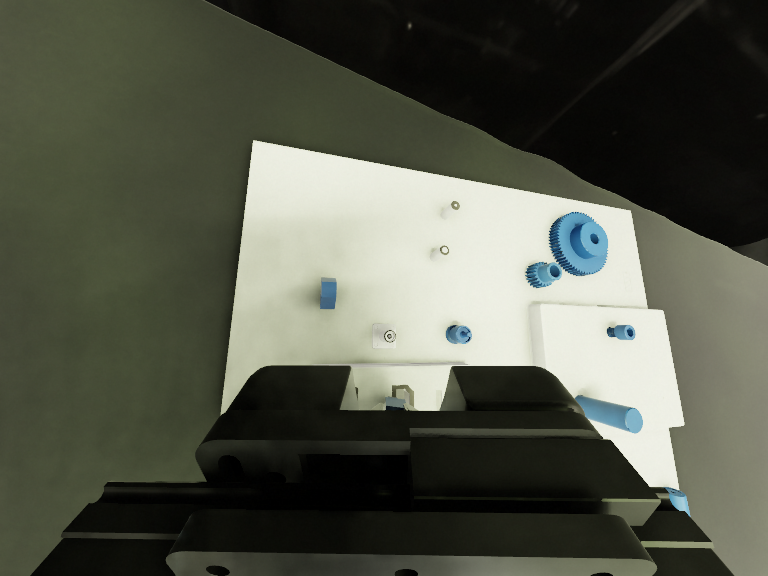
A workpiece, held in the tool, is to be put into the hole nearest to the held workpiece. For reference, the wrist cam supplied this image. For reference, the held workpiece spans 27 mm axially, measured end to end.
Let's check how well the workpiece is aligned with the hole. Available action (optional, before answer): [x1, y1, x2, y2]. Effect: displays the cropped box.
[320, 360, 420, 460]
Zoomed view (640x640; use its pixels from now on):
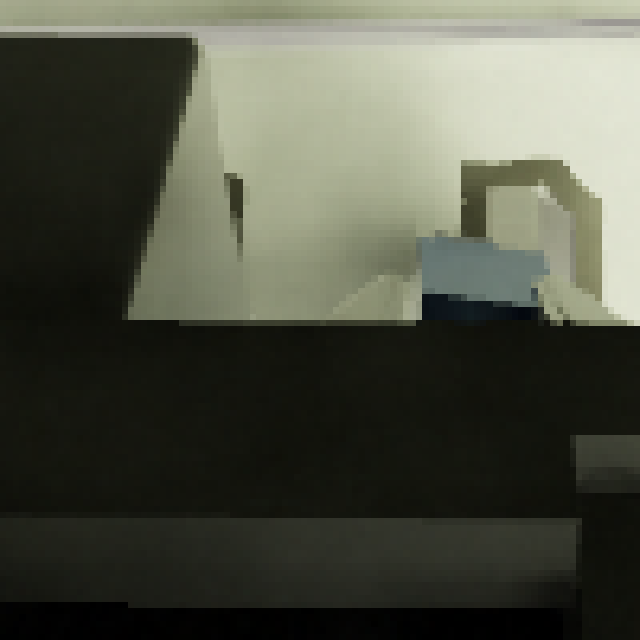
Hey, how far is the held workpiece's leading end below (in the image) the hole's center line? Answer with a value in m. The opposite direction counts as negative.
0.0026
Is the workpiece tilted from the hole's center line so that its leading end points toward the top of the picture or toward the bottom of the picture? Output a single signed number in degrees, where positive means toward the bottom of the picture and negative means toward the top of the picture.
-2
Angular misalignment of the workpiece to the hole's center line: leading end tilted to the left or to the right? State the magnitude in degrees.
right, 15°
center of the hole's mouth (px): [531, 276]
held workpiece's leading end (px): [464, 321]
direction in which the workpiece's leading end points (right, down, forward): [0.00, 0.13, 0.99]
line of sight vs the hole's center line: 24°
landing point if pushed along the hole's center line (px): [451, 308]
